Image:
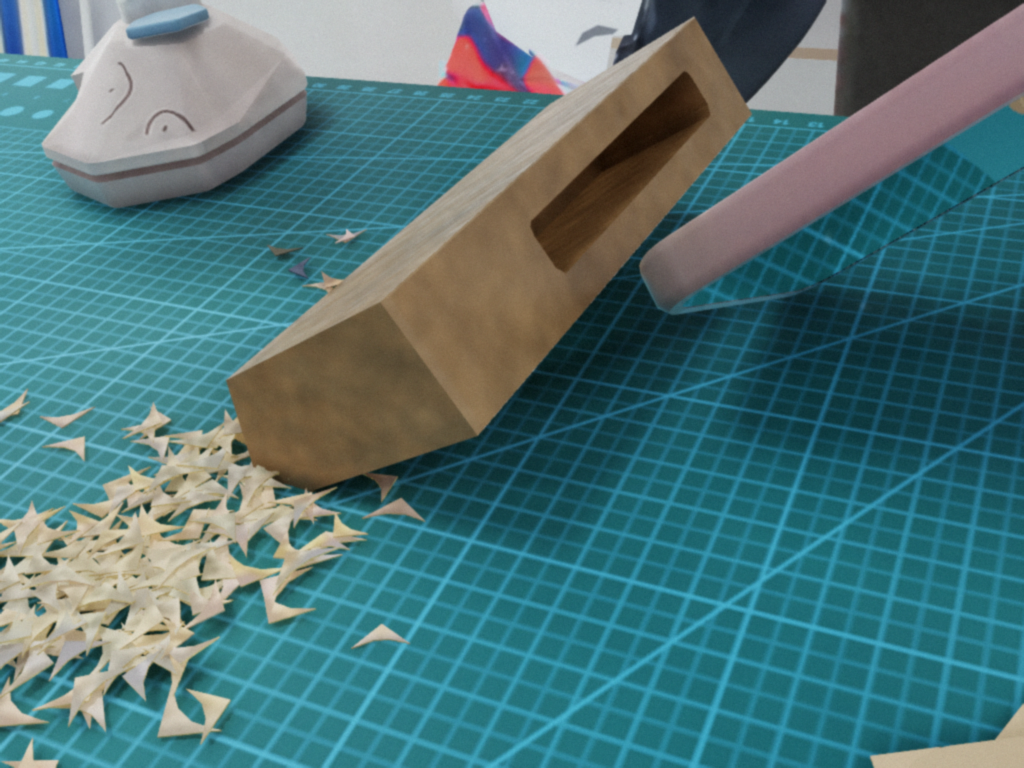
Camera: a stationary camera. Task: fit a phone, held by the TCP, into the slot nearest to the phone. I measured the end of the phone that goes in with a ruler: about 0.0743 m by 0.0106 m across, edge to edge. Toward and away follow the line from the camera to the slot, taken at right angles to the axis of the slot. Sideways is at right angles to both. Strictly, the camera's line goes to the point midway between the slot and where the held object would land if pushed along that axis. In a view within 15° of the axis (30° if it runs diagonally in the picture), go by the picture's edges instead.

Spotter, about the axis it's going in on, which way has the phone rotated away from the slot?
Clockwise
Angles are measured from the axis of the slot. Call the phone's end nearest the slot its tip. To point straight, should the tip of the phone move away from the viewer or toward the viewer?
away
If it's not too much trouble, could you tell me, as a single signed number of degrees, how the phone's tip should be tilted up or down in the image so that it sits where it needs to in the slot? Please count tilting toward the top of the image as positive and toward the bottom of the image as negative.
+9°
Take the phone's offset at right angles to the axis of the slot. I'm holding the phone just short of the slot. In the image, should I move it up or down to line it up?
up
